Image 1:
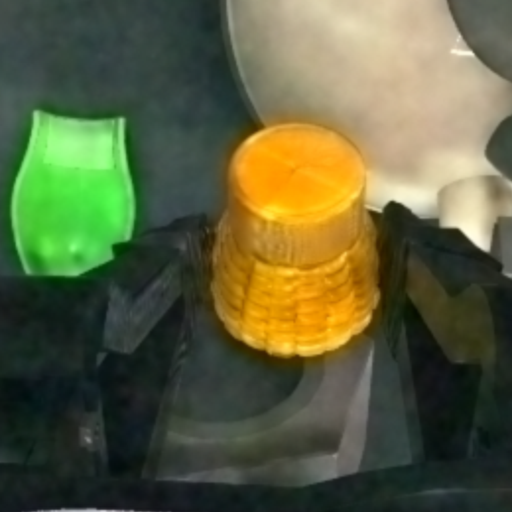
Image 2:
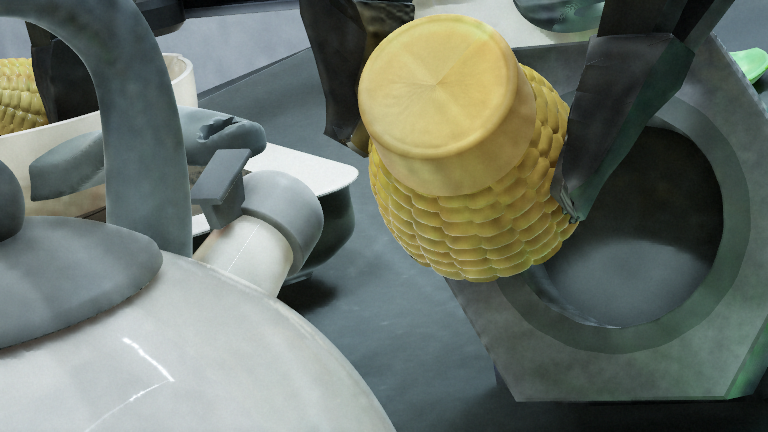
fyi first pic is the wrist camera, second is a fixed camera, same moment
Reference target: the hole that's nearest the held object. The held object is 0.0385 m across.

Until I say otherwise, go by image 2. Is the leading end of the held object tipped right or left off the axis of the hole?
Left

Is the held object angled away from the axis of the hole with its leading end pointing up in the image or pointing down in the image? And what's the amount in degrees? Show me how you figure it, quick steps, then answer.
Leading end at [487, 184]
30 mm back along its center line: [449, 110]
If it were straight, that would be at [434, 165]
The difference has a component of 56.3 px up in the image
At about 6.09 px/mm, that's 56.3 / 6.09 = 9.2 mm
Its tail end leans asin(9.2 / 30) = 18° that way, so its leading end points down in the image
Final answer: Down, 18 degrees

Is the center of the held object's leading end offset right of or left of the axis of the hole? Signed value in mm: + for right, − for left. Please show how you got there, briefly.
Leading end at [487, 184], hole at [612, 217]
Gap along the axis ≈ 23.5 mm
Pushed straight in, it lands at [521, 196]
Its miss has a component of 90.5 px left
Scale that way ≈ 5.08 px/mm
Offset = 90.5 / 5.08 = 17.8 mm
Final answer: -17.8

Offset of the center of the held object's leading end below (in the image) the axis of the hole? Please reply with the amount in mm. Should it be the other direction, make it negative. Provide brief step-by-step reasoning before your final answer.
Leading end at [487, 184], hole at [612, 217]
Gap along the axis ≈ 23.5 mm
Pushed straight in, it lands at [521, 196]
Its miss has a component of 23.6 px up in the image
Scale that way ≈ 5.17 px/mm
Offset = 23.6 / 5.17 = 4.6 mm
Final answer: -4.6
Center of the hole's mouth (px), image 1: [220, 361]
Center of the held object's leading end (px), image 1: [294, 288]
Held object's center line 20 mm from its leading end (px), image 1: [295, 233]
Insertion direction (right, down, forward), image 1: [0.05, 0.79, 0.61]
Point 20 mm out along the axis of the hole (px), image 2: [588, 208]
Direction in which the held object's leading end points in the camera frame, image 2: [0.26, 0.39, 0.88]
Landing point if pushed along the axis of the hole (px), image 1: [294, 364]
